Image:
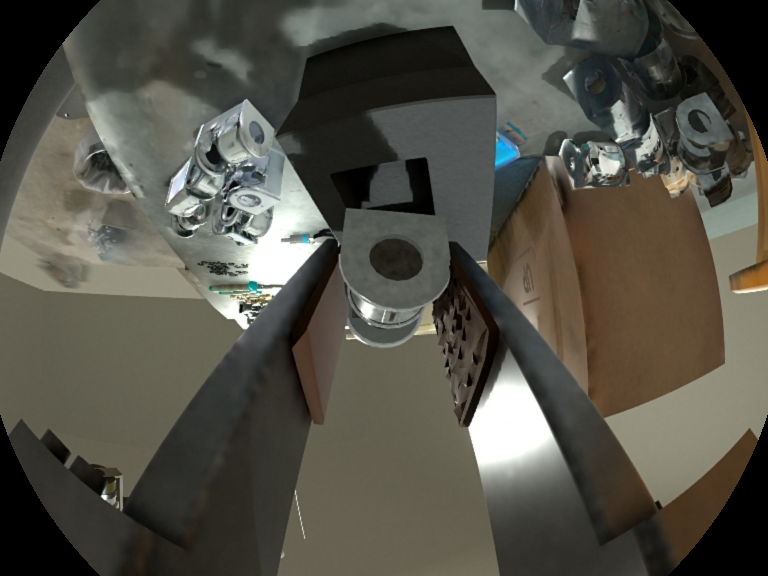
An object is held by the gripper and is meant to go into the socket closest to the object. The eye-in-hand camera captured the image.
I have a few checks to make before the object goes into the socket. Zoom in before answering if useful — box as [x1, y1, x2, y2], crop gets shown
[270, 140, 540, 410]
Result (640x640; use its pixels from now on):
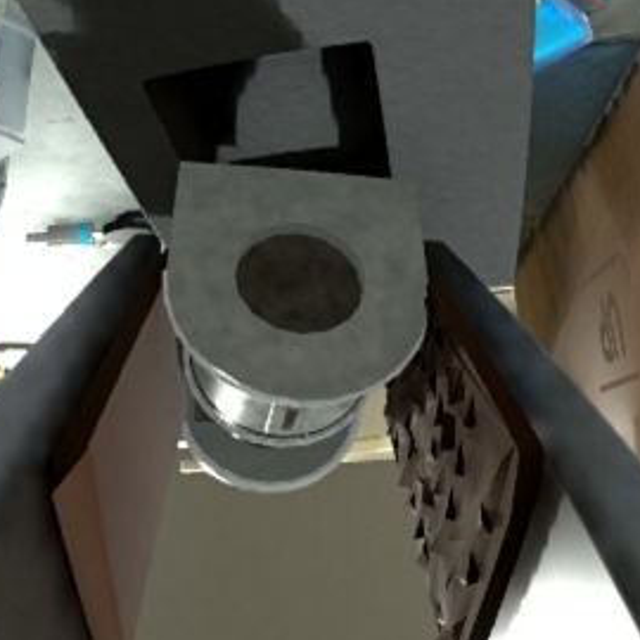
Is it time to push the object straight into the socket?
Not yet. Turn the object 19 degrees counterclockwise, as seen from its tail end. Then push it straight in.
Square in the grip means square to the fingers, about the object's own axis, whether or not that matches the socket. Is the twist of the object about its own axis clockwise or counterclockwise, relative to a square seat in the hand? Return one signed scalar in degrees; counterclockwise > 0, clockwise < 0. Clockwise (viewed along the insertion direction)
-5
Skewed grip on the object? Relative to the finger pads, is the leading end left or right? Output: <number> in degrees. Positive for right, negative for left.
0
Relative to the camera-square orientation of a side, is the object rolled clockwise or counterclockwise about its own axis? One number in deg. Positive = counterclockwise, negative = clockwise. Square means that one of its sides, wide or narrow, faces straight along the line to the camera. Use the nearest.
-6
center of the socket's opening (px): (284, 157)
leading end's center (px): (281, 257)
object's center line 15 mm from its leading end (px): (281, 352)
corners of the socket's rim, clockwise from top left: (140, 80), (371, 40), (399, 225), (222, 245)
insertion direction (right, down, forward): [0.04, -0.88, 0.47]
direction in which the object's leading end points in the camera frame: [0.02, -0.89, 0.45]
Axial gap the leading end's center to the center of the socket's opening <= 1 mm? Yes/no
no
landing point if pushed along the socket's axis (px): (285, 159)
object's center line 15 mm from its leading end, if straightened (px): (278, 351)
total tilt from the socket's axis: 2 degrees
